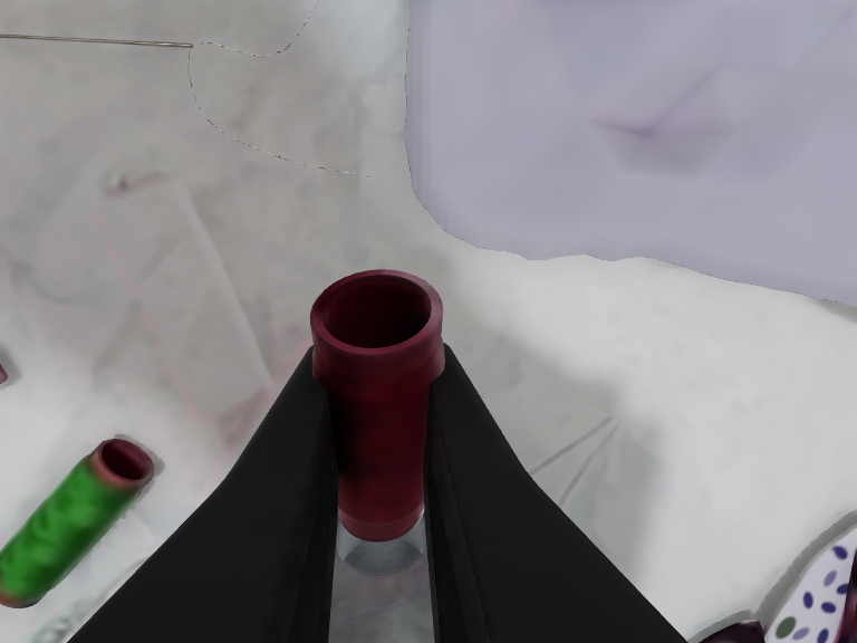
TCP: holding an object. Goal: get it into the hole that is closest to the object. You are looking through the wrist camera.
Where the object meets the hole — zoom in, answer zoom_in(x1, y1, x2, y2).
zoom_in(150, 153, 640, 643)
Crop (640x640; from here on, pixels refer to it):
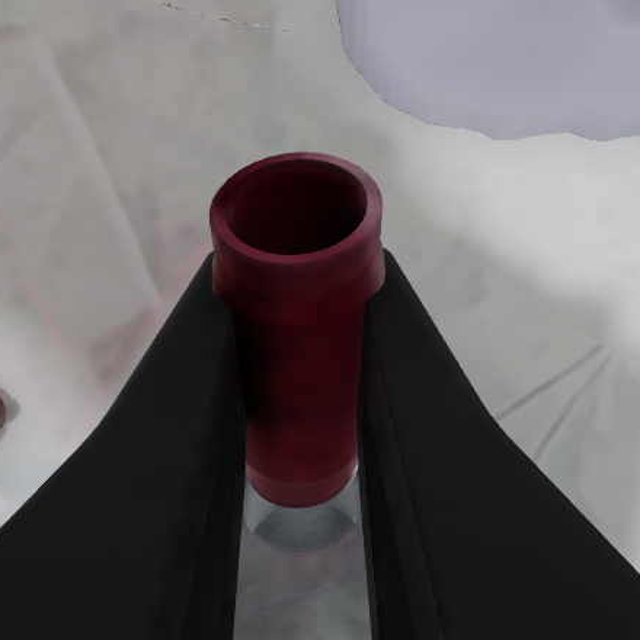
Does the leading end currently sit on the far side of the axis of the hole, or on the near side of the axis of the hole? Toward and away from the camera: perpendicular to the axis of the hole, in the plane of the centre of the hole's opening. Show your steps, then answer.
Leading end at (303, 463), hole at (304, 497)
Gap along the axis ≈ 6.2 mm
Pushed straight in, it lands at (303, 483)
Its miss has a component of 14.2 px to the far side
Scale that way ≈ 6.82 px/mm
Offset = 14.2 / 6.82 = 2.1 mm
So: far side
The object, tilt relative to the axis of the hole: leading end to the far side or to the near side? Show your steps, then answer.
If it were straight, the object would be seen about 27° from end-on
It's seen about 22° from end-on
Its rear end leans 27 - 22 = 5° to the near side, so its leading end points to the far side
So: far side
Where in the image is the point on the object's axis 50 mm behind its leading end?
(297, 252)
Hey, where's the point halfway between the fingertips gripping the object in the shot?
(300, 288)
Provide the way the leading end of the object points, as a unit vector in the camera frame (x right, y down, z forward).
[-0.04, 0.59, 0.81]
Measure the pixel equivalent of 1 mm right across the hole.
7.3
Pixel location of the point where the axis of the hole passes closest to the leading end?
(304, 477)
